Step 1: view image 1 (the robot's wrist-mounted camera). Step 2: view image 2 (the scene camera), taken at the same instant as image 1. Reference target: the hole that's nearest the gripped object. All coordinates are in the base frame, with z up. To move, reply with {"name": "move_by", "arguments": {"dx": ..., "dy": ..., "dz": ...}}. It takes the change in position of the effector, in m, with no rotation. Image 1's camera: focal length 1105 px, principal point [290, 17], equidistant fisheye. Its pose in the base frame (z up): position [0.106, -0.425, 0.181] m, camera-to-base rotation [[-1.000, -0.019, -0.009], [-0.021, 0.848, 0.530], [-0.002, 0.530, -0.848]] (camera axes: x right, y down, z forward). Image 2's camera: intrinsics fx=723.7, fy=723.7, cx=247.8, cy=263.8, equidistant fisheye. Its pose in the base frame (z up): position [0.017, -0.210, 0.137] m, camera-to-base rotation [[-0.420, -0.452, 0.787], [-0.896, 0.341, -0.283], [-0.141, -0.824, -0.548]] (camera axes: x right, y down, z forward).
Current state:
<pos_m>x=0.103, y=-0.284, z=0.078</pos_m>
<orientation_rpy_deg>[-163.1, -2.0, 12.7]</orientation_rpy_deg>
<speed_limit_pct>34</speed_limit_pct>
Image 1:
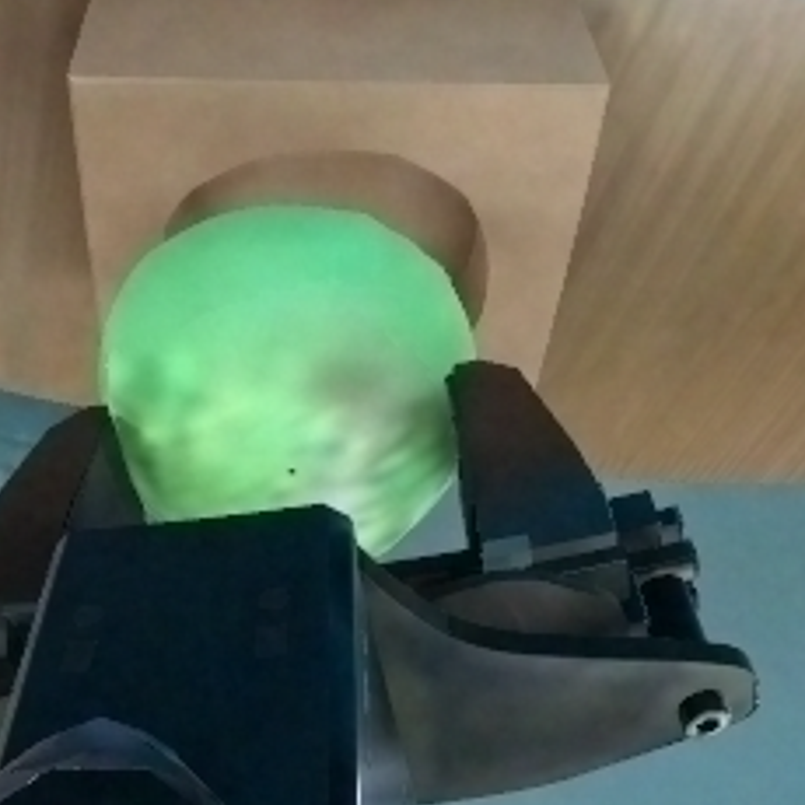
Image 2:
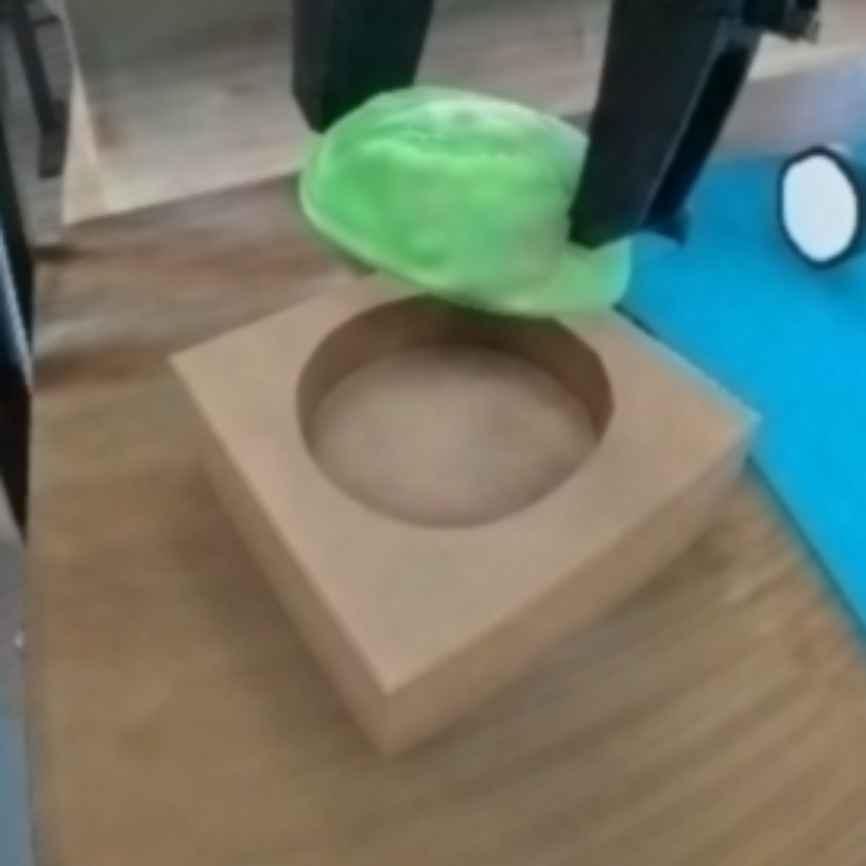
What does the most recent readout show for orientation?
[-163.1, -2.0, 12.7]
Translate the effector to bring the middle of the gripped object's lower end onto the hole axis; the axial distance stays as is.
{"name": "move_by", "arguments": {"dx": -0.006, "dy": 0.005, "dz": 0.000}}
